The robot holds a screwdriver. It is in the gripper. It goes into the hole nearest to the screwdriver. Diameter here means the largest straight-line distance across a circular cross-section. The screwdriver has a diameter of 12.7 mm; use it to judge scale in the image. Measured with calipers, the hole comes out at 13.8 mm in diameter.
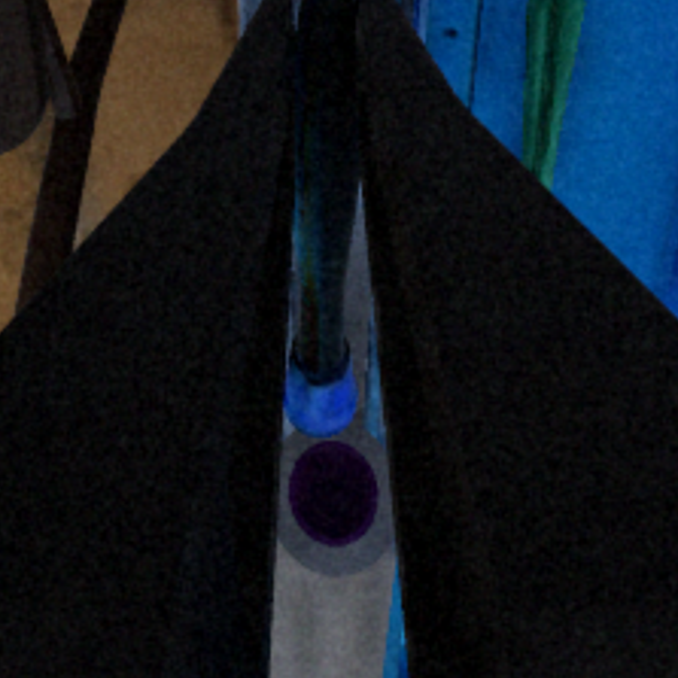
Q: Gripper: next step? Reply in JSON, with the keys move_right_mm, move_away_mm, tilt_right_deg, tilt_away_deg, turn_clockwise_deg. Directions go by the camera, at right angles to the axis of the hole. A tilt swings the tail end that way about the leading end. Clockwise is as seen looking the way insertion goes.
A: {"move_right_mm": 3.4, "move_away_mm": -0.1, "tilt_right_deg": 1, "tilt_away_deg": 0, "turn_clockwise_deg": 0}
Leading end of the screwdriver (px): [319, 399]
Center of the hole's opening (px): [333, 490]
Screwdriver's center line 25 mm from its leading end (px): [321, 295]
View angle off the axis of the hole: 28°
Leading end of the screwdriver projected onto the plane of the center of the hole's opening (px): [314, 487]
